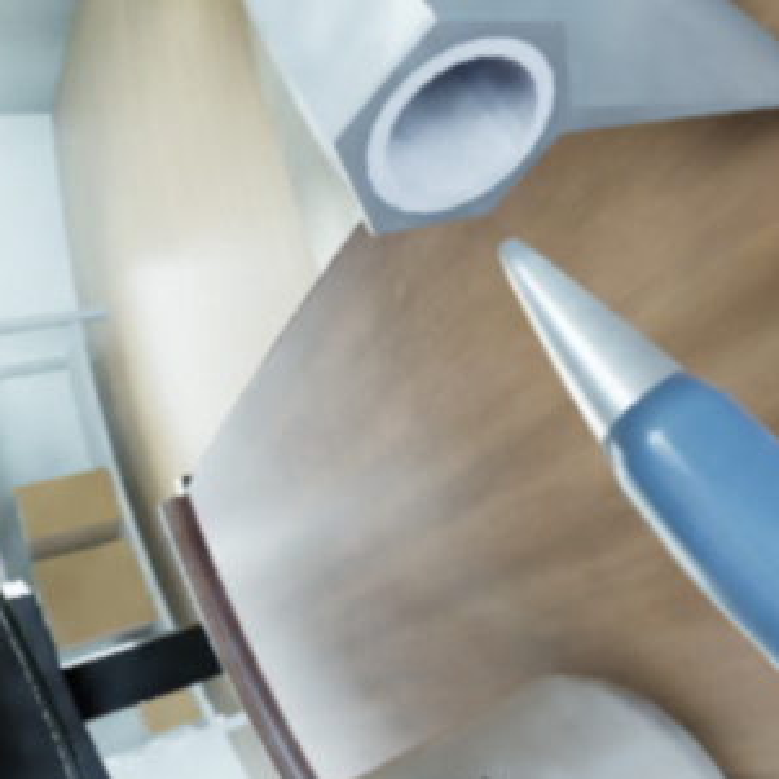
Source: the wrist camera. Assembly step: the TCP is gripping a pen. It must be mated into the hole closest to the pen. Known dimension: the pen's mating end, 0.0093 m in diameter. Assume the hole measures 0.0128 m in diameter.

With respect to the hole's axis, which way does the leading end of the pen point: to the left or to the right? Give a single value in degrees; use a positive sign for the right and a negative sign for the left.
-1

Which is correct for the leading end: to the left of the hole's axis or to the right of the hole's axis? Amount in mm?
2.6 mm left

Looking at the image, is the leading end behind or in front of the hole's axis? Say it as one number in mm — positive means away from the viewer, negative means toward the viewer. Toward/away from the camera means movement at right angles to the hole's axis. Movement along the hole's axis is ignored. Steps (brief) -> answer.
Leading end at (504, 242), hole at (464, 129)
Gap along the axis ≈ 9.4 mm
Pushed straight in, it lands at (440, 156)
Its miss has a component of 5.8 px away from the viewer
Scale that way ≈ 8.66 px/mm
Offset = 5.8 / 8.66 = 0.7 mm
Final answer: 0.7

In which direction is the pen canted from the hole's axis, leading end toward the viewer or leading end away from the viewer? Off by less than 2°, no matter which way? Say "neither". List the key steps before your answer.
If it were straight, the pen would be seen about 57° from end-on
It's seen about 63° from end-on
Its back end leans 63 - 57 = 6° away from the viewer, so its leading end points toward the viewer
Final answer: Toward
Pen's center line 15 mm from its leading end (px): (645, 409)
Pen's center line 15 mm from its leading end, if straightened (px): (637, 407)
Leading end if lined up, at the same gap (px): (530, 214)
